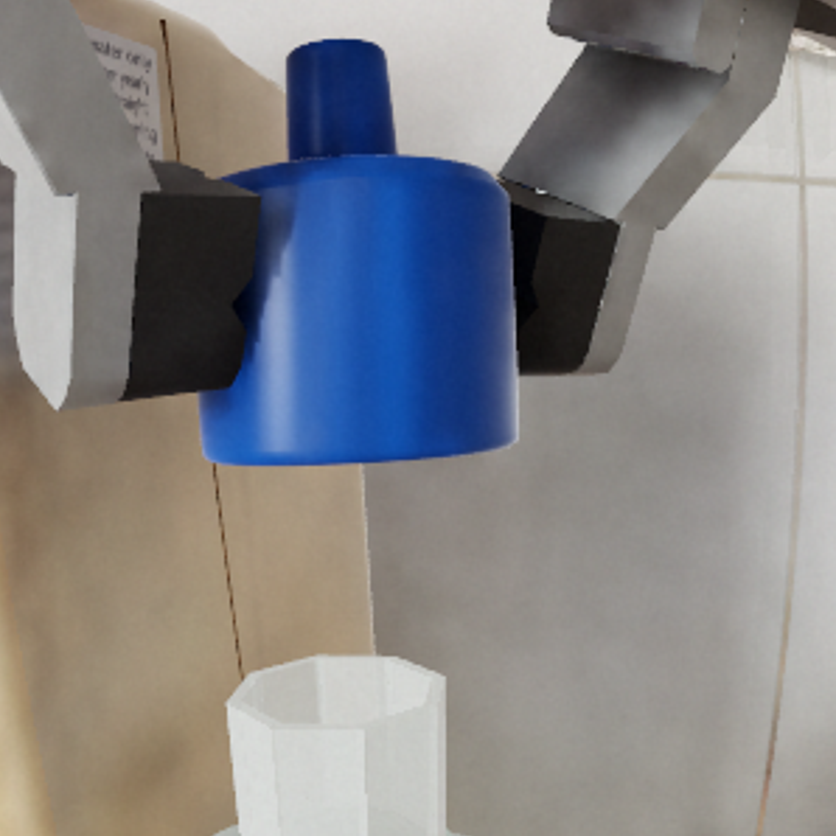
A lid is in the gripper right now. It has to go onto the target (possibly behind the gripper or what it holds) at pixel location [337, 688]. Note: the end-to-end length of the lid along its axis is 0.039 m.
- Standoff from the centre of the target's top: 26.1 mm
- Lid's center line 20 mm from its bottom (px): (347, 234)
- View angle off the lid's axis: 85°
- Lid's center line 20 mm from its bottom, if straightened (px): (350, 233)
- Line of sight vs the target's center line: 70°
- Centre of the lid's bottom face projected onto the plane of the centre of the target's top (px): (372, 711)
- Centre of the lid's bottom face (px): (360, 448)
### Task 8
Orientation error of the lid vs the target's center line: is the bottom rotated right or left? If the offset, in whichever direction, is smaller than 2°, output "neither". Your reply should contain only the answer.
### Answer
neither
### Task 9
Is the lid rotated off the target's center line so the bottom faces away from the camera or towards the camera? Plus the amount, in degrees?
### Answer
1° towards
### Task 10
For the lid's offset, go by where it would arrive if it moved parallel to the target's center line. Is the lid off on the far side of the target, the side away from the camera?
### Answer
No
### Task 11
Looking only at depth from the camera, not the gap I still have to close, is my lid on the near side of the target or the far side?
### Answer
It's on the near side.
